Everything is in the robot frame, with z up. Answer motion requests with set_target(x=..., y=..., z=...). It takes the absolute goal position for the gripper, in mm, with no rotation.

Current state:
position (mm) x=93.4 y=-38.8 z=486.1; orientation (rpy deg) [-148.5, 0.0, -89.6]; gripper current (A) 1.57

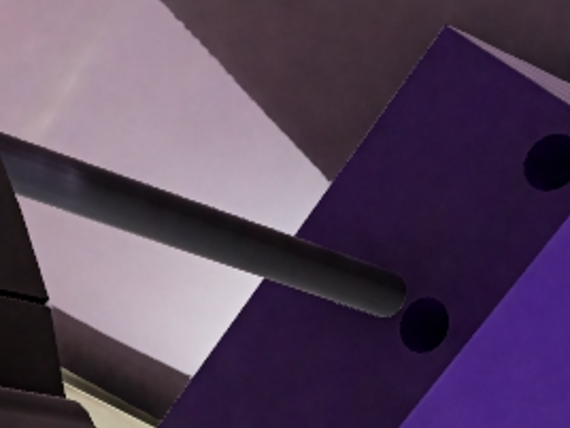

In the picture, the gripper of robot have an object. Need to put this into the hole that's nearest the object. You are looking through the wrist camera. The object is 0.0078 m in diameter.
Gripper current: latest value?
1.57 A
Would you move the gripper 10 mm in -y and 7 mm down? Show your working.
Now at x=93.4 y=-38.8 z=486.1
Move by x=0.0 y=-10.0 z=-7.0
x: 93.4 + 0.0 = 93.4
y: -38.8 - 10.0 = -48.8
z: 486.1 - 7.0 = 479.1
Answer: set_target(x=93.4, y=-48.8, z=479.1)
